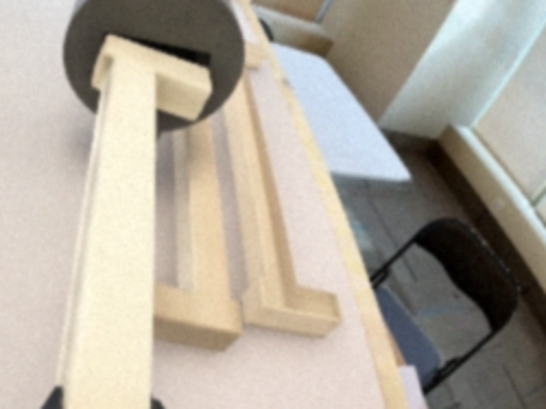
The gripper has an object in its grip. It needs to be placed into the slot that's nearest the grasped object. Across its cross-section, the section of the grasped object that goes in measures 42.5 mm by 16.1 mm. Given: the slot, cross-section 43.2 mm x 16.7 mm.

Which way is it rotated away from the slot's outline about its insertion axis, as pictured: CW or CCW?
CW

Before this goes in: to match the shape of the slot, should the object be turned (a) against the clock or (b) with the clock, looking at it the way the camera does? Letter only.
a

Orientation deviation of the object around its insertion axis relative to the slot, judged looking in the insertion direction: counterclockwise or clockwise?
clockwise

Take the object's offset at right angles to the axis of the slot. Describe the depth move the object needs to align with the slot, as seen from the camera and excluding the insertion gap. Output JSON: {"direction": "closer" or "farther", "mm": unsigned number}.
{"direction": "closer", "mm": 2.3}

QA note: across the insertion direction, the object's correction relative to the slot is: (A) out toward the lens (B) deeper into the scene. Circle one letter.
A

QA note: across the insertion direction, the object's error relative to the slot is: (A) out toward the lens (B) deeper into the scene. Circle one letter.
B
